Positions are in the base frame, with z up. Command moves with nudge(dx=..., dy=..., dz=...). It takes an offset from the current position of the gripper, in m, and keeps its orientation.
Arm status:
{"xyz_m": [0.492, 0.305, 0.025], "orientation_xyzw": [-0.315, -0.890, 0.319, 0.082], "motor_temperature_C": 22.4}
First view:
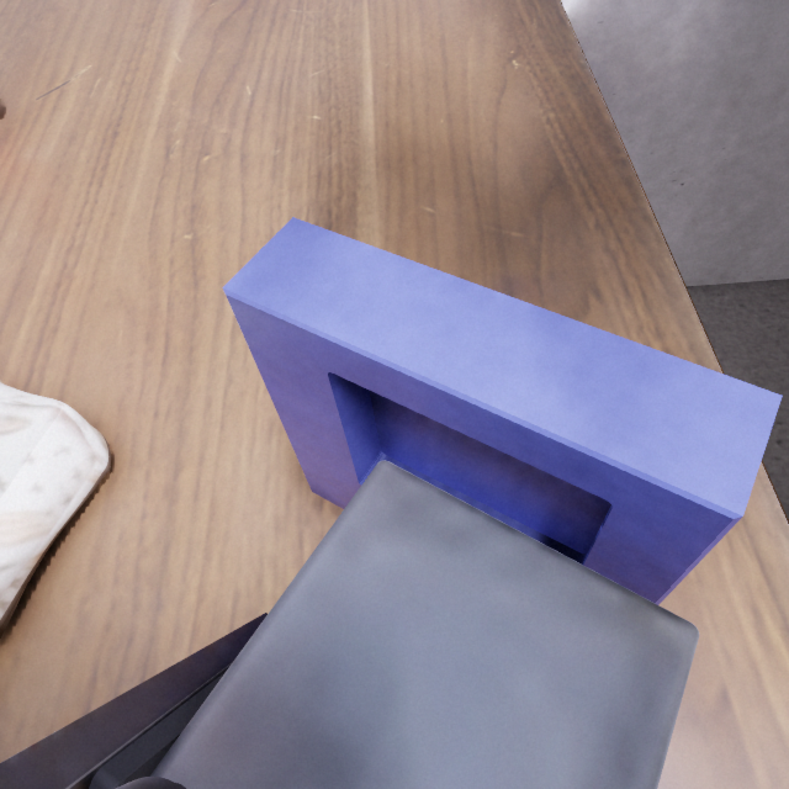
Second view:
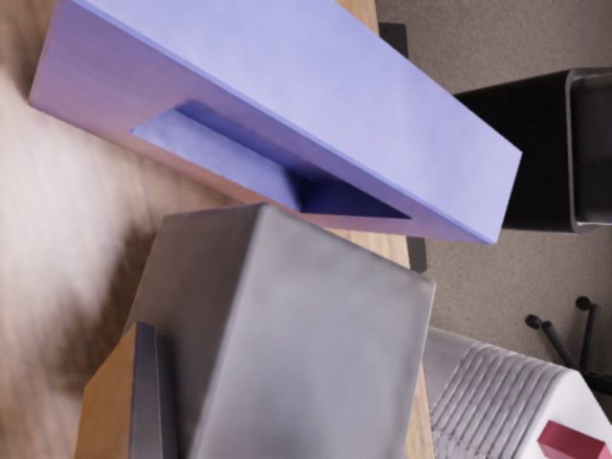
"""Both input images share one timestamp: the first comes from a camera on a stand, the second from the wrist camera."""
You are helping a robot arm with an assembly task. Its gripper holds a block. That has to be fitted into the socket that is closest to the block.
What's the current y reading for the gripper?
0.305 m

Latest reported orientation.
[-0.315, -0.890, 0.319, 0.082]
